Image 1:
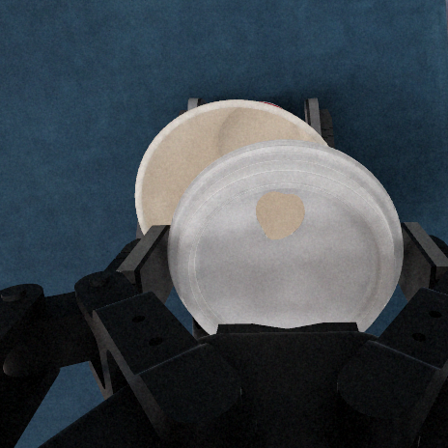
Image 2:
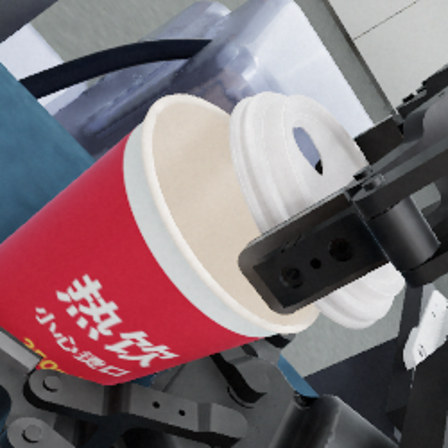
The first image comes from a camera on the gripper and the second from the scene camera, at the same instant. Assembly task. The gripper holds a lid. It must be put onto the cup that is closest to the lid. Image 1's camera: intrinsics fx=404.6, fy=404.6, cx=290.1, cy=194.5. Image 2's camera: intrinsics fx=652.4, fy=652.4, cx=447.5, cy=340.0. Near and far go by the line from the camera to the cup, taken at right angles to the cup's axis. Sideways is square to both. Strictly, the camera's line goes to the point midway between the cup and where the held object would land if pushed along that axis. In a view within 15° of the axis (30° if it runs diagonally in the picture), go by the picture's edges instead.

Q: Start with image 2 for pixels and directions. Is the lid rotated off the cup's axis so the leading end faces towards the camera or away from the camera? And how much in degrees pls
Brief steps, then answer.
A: Leading end at (315, 215)
10 mm back along its center line: (340, 202)
If it were straight, that would be at (340, 202)
The difference has a component of 0.1 px away from the camera
At about 1.08 px/mm, that's 0.1 / 1.08 = 0.1 mm
Its back end leans asin(0.1 / 10) = 1° that way, so its leading end points towards the camera
Answer: Towards, 1 deg

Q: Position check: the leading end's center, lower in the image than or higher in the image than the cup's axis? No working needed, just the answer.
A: Lower

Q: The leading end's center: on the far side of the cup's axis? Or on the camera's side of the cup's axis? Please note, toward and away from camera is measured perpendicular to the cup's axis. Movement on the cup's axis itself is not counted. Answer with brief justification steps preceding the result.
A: Image 2: leading end at (315, 215), cup at (249, 213)
Image 1: leading end at (285, 253), cup at (241, 208)
Let g be the gap along the axis, d the offset away from image 2's camera, and s the offset downward in image 2
s ≈ 9.9 mm
In image 2 it looks 18.4 mm out along the axis: 0.88 g + 0.47 d - 0.01 s = 18.4
In image 1 it looks 19.8 mm across the axis (right is positive): 0.99 d + 0.14 s = 19.8
Solving: g = 11.1 mm, d = 18.6 mm
Answer: Far side

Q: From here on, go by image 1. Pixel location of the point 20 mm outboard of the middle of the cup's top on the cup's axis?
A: (234, 231)

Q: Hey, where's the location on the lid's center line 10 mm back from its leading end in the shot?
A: (286, 267)

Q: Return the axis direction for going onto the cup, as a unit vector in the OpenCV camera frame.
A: [-0.01, -0.34, 0.94]

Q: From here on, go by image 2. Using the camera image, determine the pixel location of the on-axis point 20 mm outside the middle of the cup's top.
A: (301, 185)

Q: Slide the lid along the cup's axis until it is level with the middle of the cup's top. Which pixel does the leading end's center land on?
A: (288, 229)

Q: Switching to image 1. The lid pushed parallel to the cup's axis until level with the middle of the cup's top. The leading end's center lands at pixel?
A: (286, 239)

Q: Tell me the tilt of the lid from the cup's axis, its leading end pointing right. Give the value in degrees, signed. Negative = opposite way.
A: -1
